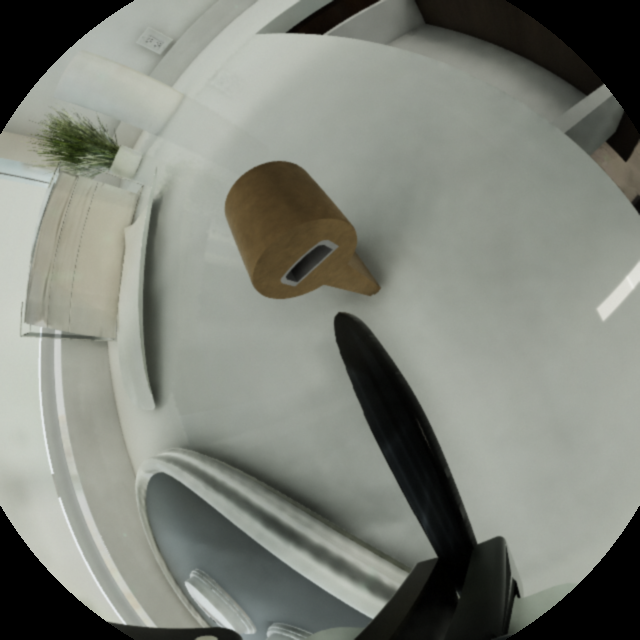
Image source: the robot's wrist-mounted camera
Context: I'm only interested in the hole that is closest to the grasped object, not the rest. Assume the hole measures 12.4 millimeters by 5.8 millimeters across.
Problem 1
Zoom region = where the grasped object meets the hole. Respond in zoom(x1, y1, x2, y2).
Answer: zoom(180, 210, 440, 470)
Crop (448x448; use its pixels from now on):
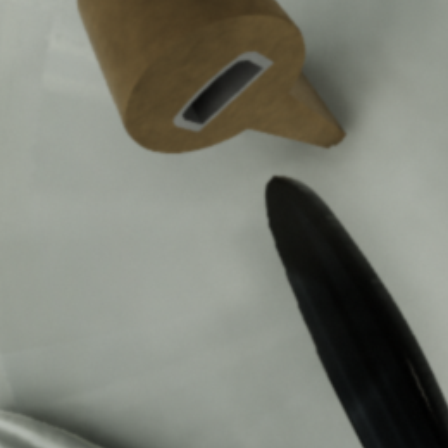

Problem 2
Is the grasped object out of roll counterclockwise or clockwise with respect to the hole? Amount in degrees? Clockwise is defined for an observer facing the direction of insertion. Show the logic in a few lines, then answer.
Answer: Across its leading end, its midline runs from [265, 187] to [283, 170]
Matched to the hole, that would run from [263, 187] to [284, 170]
So it's rolled about 10° counterclockwise
=> 10 degrees counterclockwise

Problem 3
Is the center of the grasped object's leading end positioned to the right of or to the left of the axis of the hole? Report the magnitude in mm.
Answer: 0.4 mm right

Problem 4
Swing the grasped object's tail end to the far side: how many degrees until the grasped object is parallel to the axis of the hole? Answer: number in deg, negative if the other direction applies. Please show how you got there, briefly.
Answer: If it were straight, the grasped object would be seen about 70° from end-on
It's seen about 68° from end-on
Its tail end leans 70 - 68 = 2° to the near side, so its leading end points to the far side
=> 2

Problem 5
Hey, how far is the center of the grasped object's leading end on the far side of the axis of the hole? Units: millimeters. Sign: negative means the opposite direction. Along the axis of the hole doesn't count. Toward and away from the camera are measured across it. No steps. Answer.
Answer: 8.1
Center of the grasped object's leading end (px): [274, 179]
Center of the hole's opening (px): [220, 92]
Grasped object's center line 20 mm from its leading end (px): [342, 305]
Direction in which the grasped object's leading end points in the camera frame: [-0.42, -0.82, 0.38]
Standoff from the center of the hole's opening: 11.8 mm
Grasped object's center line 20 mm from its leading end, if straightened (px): [345, 303]
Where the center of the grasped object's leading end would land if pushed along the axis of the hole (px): [237, 116]
